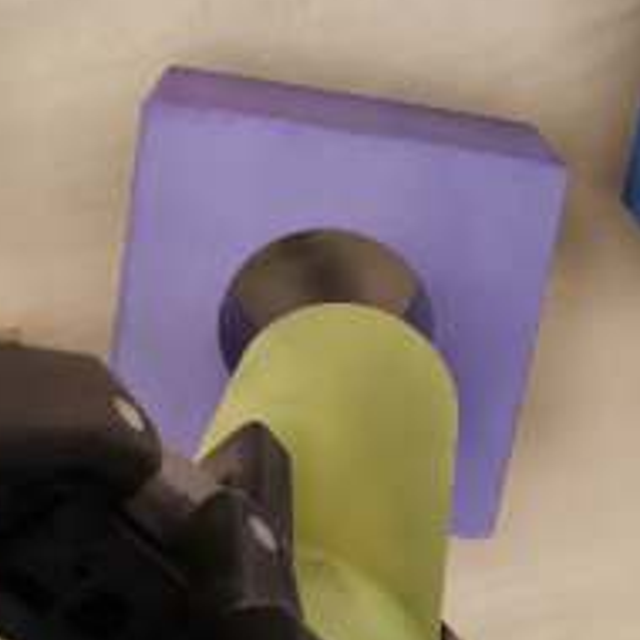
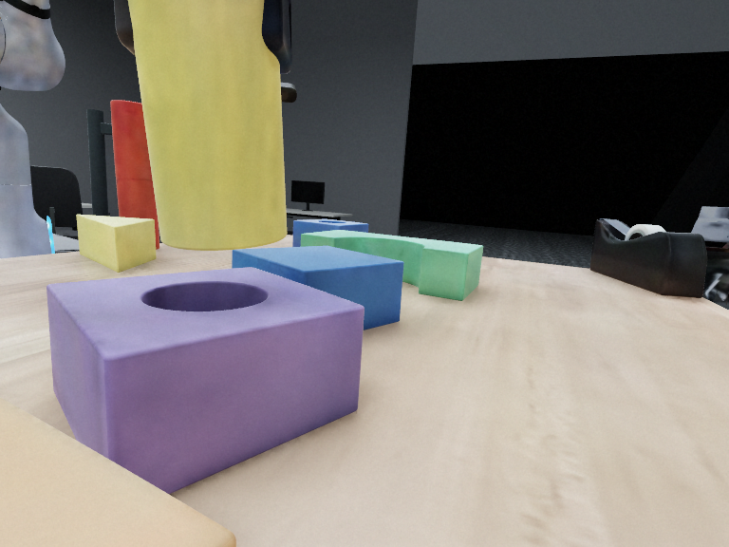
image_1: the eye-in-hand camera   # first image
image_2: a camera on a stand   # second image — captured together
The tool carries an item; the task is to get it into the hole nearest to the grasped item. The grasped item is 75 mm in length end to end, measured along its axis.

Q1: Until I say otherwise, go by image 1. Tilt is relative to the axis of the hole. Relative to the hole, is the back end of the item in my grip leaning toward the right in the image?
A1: No
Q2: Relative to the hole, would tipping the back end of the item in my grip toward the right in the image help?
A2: Yes
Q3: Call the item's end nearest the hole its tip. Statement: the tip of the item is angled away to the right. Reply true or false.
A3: true
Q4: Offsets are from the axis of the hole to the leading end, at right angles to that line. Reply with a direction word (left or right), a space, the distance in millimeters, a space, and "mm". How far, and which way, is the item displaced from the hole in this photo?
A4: right 3 mm
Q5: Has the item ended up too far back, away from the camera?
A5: Yes
